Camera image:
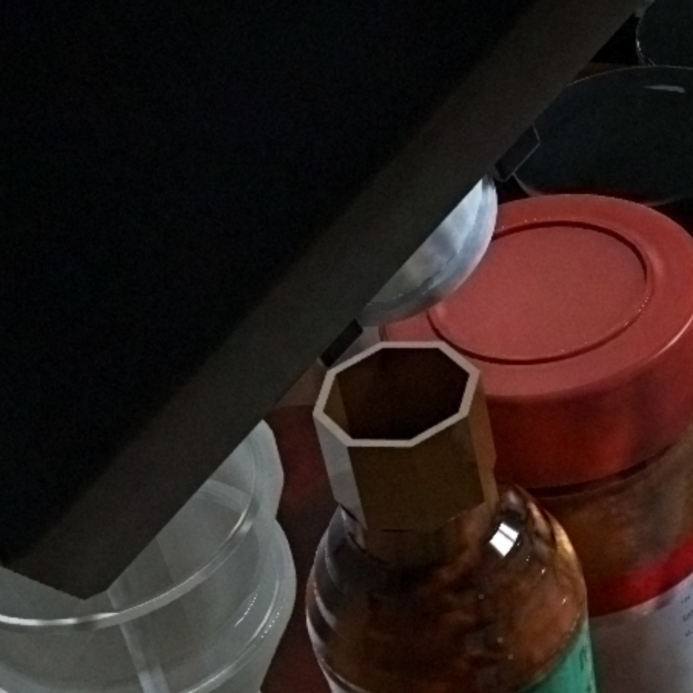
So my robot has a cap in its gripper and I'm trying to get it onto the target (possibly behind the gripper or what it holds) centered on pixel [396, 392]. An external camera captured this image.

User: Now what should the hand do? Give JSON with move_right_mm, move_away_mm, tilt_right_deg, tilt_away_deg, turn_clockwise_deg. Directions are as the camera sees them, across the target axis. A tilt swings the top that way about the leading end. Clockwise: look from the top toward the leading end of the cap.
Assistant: {"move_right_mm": -4.0, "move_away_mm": 3.6, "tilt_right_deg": 14, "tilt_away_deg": 16, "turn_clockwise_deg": 0}
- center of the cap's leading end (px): (391, 230)
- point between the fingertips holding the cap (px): (382, 219)
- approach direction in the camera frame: [0.22, 0.70, 0.68]
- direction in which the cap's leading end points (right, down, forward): [0.42, 0.42, 0.80]
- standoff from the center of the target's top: 30 mm
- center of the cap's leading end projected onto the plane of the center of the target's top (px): (427, 402)
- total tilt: 21 degrees
